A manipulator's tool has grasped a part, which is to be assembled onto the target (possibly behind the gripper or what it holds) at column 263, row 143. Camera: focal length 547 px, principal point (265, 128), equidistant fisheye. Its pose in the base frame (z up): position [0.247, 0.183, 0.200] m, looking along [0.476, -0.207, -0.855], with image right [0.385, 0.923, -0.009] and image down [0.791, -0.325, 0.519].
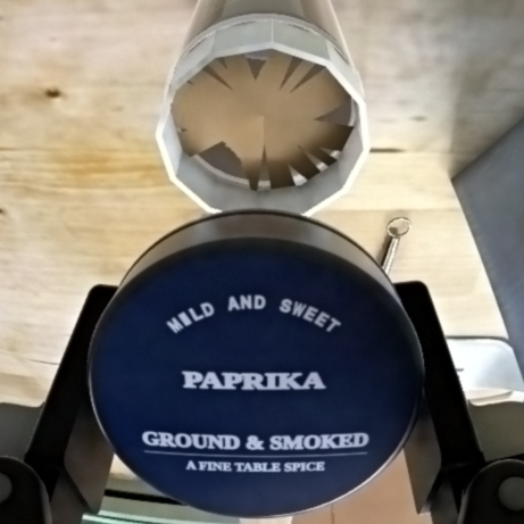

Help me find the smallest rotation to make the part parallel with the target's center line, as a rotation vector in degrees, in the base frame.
[10, 25, 0]
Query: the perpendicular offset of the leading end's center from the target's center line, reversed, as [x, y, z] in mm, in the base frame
[-14.6, 6.7, 0.0]
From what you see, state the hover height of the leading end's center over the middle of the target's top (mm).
41.4
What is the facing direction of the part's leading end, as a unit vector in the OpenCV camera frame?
[0.01, -0.08, 1.00]
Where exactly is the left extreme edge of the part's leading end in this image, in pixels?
(108, 343)
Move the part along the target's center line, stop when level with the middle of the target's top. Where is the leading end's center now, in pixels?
(260, 202)
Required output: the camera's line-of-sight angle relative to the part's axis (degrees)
28
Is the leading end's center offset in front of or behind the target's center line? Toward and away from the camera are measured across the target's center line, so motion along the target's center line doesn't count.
Behind
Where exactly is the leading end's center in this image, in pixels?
(256, 353)
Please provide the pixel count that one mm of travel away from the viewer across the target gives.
4.0
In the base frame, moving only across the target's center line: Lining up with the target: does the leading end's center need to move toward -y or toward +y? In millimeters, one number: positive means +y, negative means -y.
6.7
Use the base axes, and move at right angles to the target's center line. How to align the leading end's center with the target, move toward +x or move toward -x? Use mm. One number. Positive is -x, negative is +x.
14.6
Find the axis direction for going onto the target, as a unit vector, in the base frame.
[0.00, 0.00, -1.00]
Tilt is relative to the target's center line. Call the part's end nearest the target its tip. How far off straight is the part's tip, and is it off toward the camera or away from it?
27°, away from the camera
